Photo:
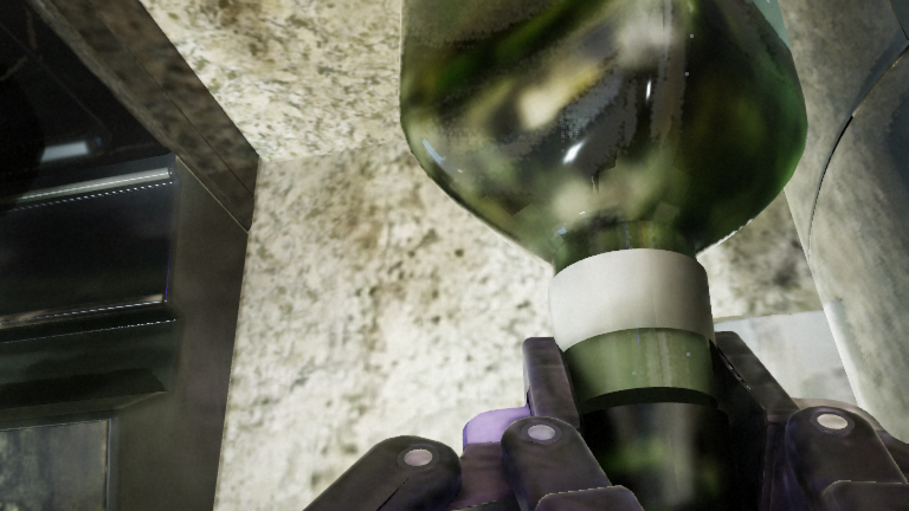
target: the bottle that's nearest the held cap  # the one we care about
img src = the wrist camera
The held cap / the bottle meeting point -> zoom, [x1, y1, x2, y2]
[520, 261, 770, 511]
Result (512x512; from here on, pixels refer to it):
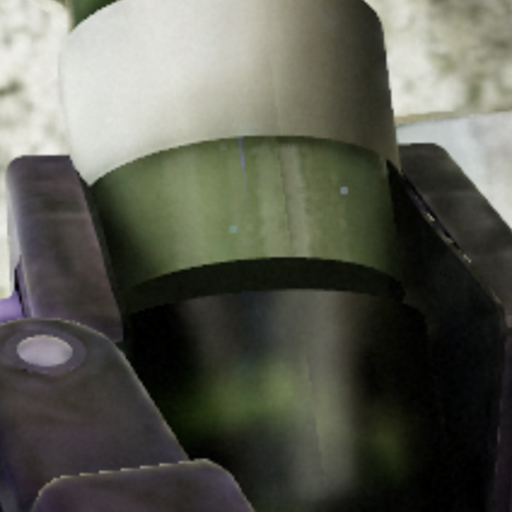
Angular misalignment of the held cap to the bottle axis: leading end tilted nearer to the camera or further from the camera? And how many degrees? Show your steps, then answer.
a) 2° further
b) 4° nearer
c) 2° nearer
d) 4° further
If it were straight, the held cap would be seen about 73° from end-on
It's seen about 75° from end-on
Its back end leans 75 - 73 = 2° further from the camera, so its leading end points nearer to the camera
Answer: c
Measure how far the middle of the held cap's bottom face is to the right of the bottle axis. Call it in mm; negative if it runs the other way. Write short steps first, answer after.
Leading end at [252, 339], bottle at [251, 310]
Gap along the axis ≈ 2.6 mm
Pushed straight on, it lands at [248, 311]
Its miss has a component of 2.9 px to the left
Scale that way ≈ 11.17 px/mm
Offset = 2.9 / 11.17 = 0.3 mm
Answer: -0.3
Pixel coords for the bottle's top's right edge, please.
[407, 296]
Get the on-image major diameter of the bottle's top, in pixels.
307 px
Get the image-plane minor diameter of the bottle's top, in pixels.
96 px
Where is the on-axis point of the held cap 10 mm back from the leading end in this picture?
[265, 452]
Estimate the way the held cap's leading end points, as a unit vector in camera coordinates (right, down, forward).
[-0.02, -0.89, 0.45]
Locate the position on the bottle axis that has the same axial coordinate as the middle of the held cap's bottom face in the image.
[254, 338]
